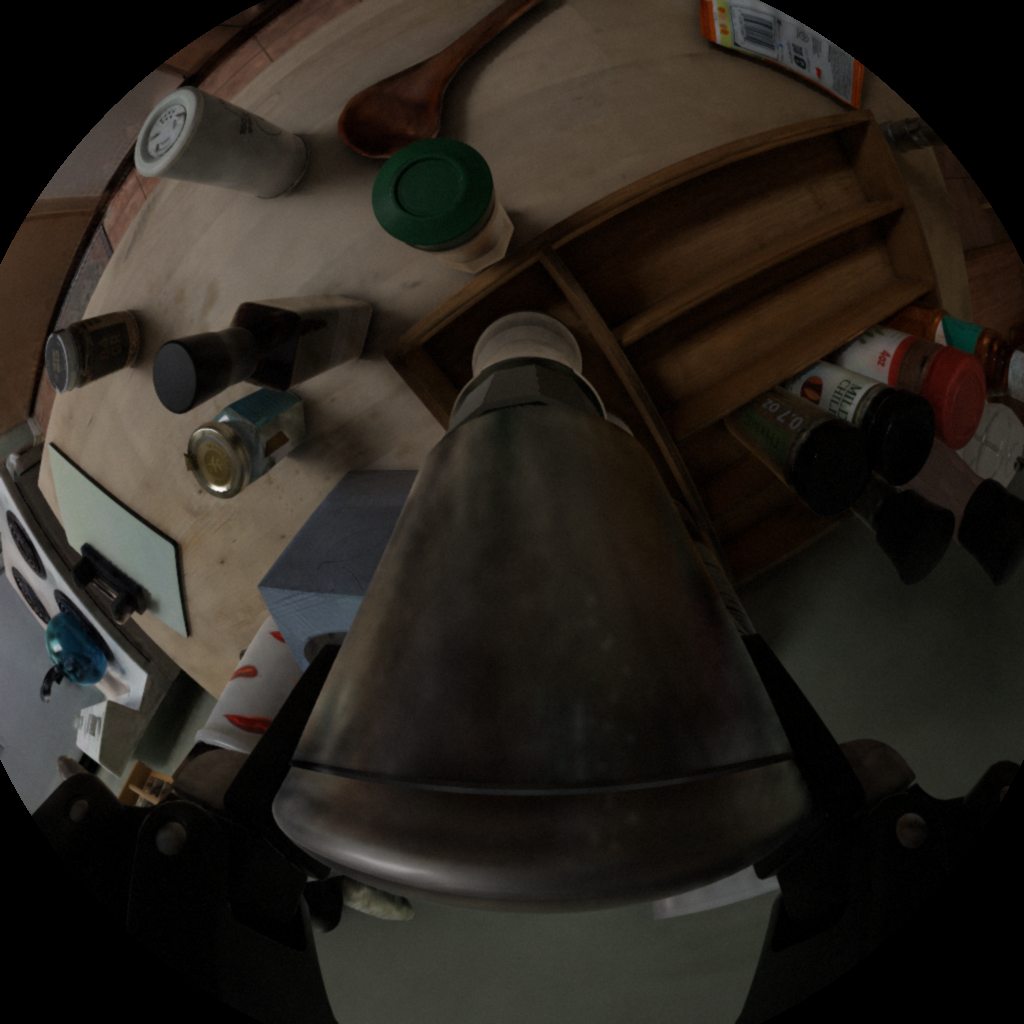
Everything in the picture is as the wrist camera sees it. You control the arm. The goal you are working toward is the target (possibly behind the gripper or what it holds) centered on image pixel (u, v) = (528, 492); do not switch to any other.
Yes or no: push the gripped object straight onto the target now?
No. Swing the gripped object's rear end 16° towards the camera, pivoting on its leading end. Move the gripped object 1.8 mm left. Then slide it straight on.
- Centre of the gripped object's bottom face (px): [537, 509]
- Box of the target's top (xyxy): [432, 394, 624, 568]
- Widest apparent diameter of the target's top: 194 px
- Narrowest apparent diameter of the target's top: 173 px
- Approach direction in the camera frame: [0.04, -0.51, 0.86]
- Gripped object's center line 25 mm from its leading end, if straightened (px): [540, 597]
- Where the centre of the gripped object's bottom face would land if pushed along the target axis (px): [536, 490]
